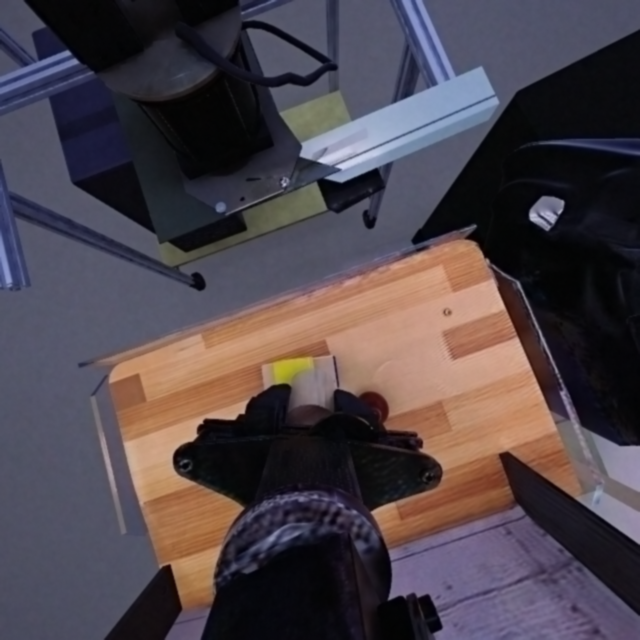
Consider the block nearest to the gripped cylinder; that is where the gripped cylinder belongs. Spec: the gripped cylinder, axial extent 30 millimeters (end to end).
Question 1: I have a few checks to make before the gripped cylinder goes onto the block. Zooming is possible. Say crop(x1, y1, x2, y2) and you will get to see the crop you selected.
crop(250, 300, 420, 470)
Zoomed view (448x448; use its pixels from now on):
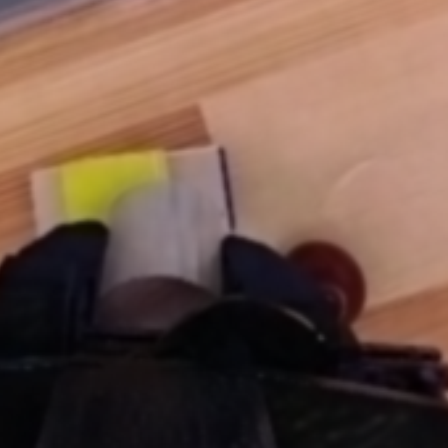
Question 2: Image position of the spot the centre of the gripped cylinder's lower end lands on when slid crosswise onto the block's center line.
(98, 222)
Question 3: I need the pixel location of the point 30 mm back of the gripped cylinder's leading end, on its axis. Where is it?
(158, 324)
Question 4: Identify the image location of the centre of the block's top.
(113, 211)
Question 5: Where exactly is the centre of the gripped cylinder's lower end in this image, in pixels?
(164, 225)
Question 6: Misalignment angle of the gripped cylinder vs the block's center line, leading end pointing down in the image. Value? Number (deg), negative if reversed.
-35.0
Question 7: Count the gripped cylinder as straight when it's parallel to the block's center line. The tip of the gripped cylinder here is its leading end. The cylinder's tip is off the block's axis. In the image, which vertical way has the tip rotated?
Up
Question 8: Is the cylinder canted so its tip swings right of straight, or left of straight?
Left
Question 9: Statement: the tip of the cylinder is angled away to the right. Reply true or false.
false
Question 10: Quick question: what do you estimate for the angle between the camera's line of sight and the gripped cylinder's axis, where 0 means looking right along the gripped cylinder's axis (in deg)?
42.7°
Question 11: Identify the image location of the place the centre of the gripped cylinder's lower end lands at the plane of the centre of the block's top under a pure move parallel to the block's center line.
(172, 213)
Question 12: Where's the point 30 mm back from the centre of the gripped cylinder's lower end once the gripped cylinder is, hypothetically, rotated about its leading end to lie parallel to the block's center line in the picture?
(150, 245)
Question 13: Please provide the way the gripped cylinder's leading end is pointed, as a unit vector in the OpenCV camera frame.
[0.01, -0.50, 0.87]
